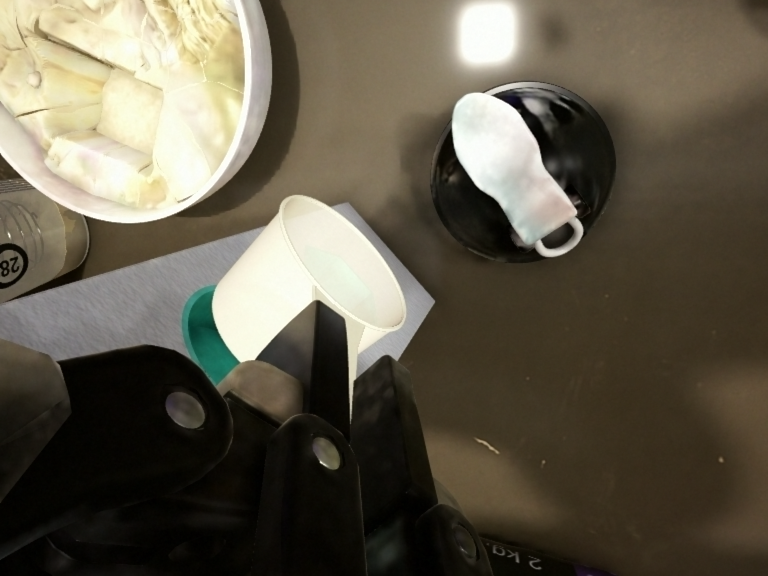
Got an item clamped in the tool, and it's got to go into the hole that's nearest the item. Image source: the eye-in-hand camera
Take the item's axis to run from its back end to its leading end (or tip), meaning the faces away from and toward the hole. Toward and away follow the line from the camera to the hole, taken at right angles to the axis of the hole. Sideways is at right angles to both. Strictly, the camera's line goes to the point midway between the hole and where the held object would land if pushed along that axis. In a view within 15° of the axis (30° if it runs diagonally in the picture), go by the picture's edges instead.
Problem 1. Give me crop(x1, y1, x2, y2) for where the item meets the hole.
crop(110, 190, 370, 450)
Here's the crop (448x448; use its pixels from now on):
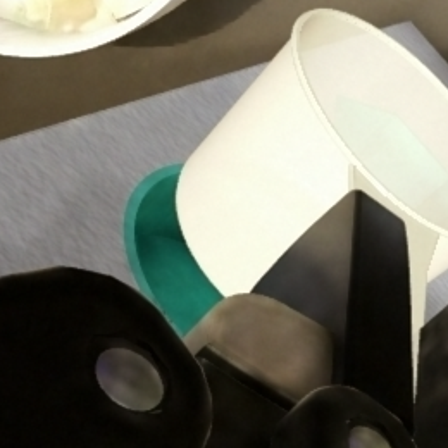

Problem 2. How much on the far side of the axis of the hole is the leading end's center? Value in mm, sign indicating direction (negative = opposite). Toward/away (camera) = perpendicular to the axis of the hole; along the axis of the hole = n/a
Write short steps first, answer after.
Leading end at (276, 244), hole at (250, 271)
Gap along the axis ≈ 6.8 mm
Pushed straight in, it lands at (254, 265)
Its miss has a component of 6.3 px further from the camera
Scale that way ≈ 3.34 px/mm
Offset = 6.3 / 3.34 = 1.9 mm
Answer: 1.9

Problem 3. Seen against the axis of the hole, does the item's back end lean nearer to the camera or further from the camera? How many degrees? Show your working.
If it were straight, the item would be seen about 55° from end-on
It's seen about 56° from end-on
Its back end leans 56 - 55 = 1° further from the camera, so its leading end points nearer to the camera
Answer: 1° further

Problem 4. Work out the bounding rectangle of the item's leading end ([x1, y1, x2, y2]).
[172, 151, 364, 347]

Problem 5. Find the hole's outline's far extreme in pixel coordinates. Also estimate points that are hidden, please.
(301, 223)

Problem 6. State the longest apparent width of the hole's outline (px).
255

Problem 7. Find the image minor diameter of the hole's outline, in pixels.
161

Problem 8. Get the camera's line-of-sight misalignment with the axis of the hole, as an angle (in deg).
53

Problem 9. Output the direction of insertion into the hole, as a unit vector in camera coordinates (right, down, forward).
[-0.70, 0.61, 0.38]

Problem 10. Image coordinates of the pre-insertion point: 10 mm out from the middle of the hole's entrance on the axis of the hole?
(283, 240)

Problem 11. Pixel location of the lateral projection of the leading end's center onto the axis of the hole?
(273, 250)

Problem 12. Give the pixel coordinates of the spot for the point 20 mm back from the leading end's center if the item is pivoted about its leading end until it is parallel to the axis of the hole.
(345, 179)
